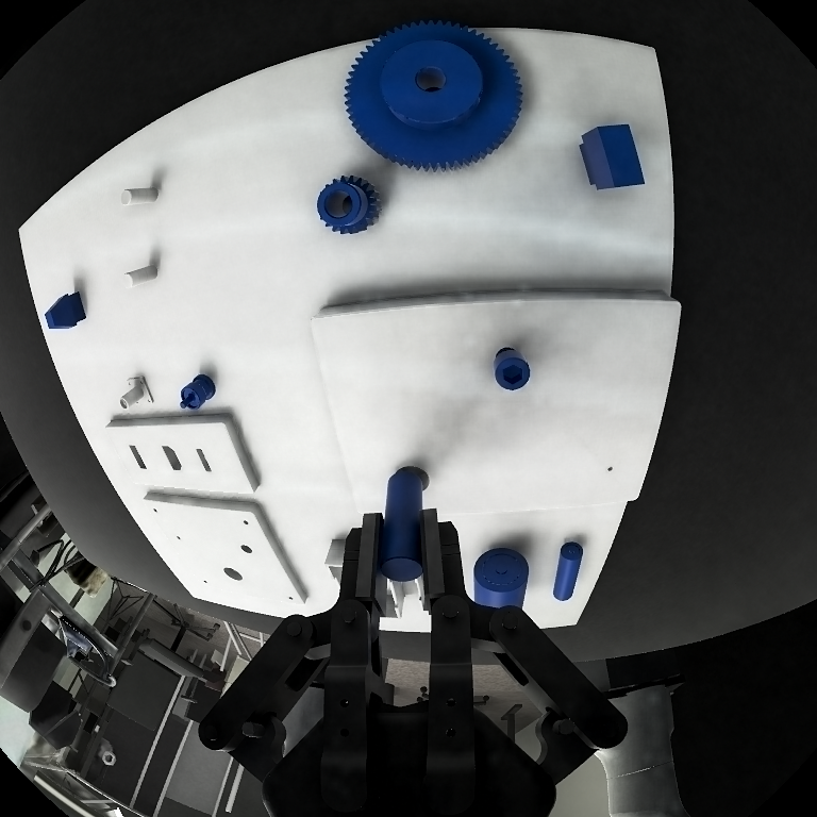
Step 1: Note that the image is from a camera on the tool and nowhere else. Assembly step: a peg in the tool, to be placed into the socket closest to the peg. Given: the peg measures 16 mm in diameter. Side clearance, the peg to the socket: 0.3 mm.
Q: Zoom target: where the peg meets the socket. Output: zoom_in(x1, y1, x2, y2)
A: zoom_in(340, 420, 490, 570)
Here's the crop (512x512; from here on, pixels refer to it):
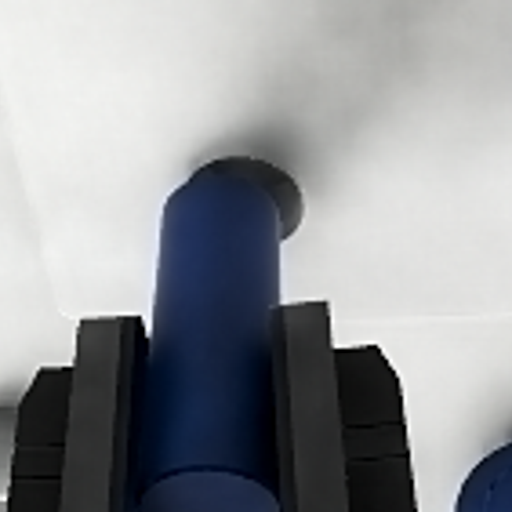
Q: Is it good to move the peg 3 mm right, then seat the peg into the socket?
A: Not yet. Swing the peg's back end 5 deg left, pivoting on its leading end. Then make that move, and slide it straight in.
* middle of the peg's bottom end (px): (220, 218)
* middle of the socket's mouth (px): (243, 205)
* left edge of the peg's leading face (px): (161, 211)
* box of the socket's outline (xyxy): [182, 157, 304, 249]
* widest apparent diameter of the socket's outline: 121 px
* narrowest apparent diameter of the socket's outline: 90 px
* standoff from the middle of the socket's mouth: 4 mm
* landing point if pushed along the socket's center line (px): (224, 199)
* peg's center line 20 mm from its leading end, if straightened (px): (201, 324)
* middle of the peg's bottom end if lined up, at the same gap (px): (240, 223)
